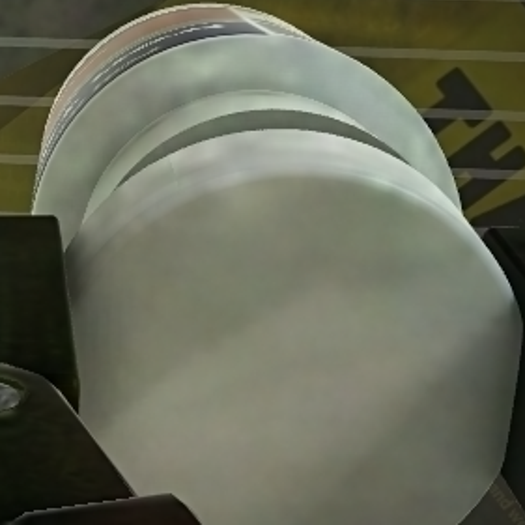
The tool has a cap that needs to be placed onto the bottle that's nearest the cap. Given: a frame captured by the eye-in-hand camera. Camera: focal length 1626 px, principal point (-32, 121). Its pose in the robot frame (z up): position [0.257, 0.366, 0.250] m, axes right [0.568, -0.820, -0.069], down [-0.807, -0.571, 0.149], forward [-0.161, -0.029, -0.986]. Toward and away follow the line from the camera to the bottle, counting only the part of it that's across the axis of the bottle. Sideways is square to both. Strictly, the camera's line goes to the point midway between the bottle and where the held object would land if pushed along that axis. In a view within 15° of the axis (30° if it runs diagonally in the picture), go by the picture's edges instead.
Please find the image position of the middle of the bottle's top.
(270, 299)

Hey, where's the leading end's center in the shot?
(267, 343)

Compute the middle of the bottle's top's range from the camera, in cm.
17.6 cm

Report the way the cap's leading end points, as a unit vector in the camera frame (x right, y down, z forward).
[0.01, -0.33, 0.95]

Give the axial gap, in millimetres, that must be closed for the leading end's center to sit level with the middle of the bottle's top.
6.7 mm

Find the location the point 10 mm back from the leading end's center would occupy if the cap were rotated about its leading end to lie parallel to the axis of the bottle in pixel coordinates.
(279, 373)

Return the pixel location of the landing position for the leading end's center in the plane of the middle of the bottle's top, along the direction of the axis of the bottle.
(260, 325)

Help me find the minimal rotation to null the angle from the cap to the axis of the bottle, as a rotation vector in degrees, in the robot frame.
[-9, 7, 0]

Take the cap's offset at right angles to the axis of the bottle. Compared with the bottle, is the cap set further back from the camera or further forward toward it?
Further back

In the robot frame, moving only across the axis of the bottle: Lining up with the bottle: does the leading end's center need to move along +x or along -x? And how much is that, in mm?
2.9 mm +x

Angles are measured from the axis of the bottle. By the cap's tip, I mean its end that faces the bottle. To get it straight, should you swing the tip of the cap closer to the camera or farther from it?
farther

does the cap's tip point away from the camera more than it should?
no

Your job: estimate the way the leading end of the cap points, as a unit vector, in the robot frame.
[0.12, 0.15, -0.98]

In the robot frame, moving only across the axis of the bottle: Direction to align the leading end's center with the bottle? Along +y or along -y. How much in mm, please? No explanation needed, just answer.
0.8 mm +y

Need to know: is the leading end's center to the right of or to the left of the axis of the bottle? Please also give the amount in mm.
2.0 mm left
